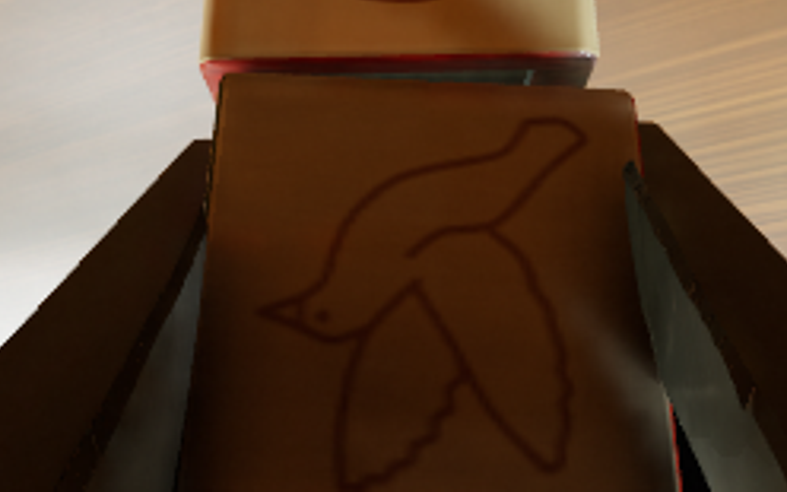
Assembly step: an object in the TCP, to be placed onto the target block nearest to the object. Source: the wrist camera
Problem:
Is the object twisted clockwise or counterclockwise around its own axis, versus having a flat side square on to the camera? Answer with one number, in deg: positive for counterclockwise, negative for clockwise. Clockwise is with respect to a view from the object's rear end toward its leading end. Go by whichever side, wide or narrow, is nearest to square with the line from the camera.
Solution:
-6.9
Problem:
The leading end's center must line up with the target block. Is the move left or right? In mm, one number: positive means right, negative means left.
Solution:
-0.6
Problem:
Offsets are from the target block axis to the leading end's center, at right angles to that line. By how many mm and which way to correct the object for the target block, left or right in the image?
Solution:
0.6 mm left
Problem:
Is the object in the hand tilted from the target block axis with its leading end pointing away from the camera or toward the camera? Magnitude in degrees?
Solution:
Away, 6.8 degrees
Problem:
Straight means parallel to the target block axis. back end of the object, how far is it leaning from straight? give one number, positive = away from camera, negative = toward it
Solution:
-6.8°
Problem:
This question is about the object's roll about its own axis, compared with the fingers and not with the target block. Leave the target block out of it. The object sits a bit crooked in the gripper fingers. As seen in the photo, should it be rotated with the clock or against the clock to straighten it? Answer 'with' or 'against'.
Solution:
against
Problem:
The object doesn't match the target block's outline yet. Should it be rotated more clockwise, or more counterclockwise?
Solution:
It should be rotated more counterclockwise.
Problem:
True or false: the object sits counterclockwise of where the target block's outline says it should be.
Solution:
False.
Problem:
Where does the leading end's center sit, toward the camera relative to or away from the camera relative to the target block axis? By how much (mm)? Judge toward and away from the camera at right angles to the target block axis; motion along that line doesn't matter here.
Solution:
Away, 0.2 mm
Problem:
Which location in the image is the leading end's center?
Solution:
(408, 148)
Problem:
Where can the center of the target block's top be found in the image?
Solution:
(400, 116)
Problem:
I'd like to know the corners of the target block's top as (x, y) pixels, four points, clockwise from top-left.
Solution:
(191, 63), (605, 54), (559, 156), (237, 165)
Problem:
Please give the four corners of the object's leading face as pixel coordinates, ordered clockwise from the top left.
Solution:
(220, 62), (635, 81), (550, 214), (219, 204)
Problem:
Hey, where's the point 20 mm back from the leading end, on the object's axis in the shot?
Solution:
(405, 425)
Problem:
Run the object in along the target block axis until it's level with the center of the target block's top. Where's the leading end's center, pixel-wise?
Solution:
(407, 116)
